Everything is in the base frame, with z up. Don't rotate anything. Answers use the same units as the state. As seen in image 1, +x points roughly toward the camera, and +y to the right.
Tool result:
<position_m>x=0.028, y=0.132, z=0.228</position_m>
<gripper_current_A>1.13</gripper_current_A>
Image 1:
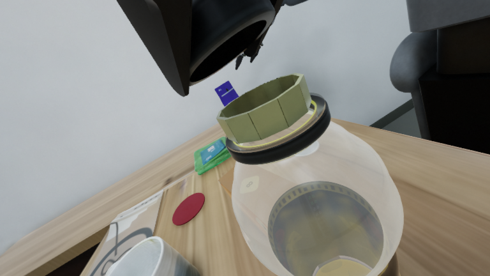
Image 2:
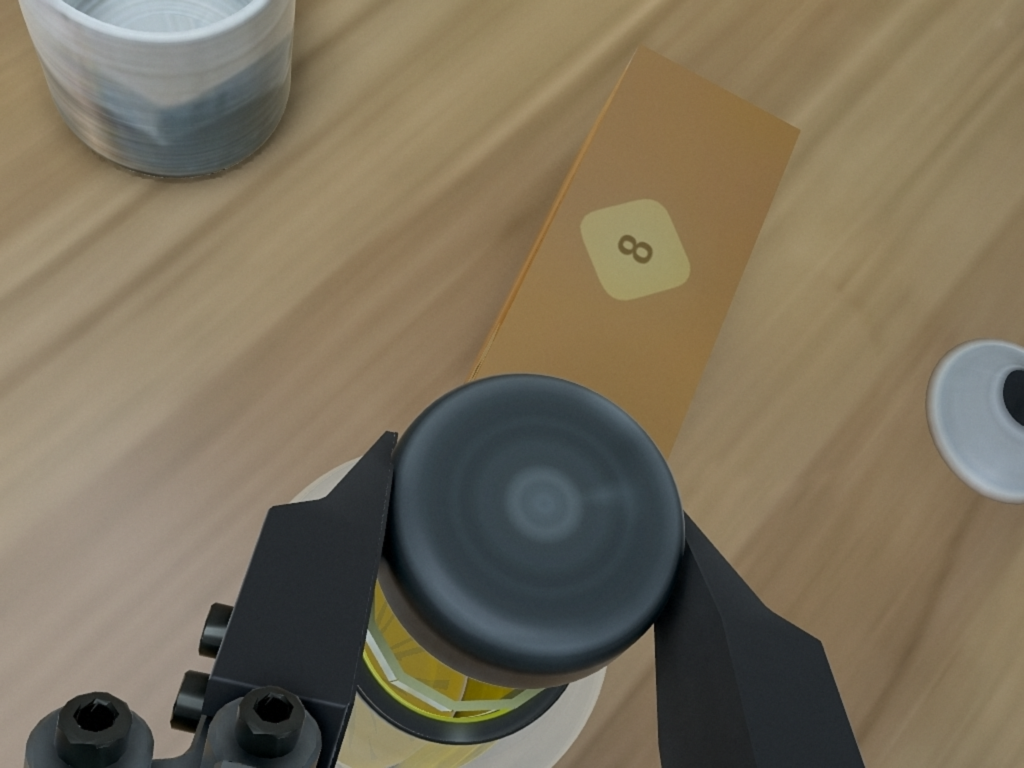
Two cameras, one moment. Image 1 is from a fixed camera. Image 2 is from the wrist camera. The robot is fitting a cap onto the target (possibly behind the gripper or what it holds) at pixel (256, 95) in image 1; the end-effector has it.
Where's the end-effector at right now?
x=0.028, y=0.132, z=0.228
